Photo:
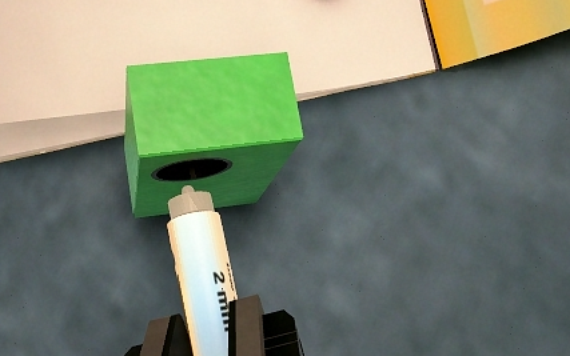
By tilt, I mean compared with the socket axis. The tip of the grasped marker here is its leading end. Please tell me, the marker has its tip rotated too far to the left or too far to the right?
Too far to the left.
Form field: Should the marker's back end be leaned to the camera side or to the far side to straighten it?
The back end should be leaned 4° to the far side.
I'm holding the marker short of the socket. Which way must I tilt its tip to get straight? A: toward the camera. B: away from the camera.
A
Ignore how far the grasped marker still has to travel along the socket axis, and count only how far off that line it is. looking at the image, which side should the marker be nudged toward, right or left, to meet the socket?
right
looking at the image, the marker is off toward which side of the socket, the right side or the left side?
the left side
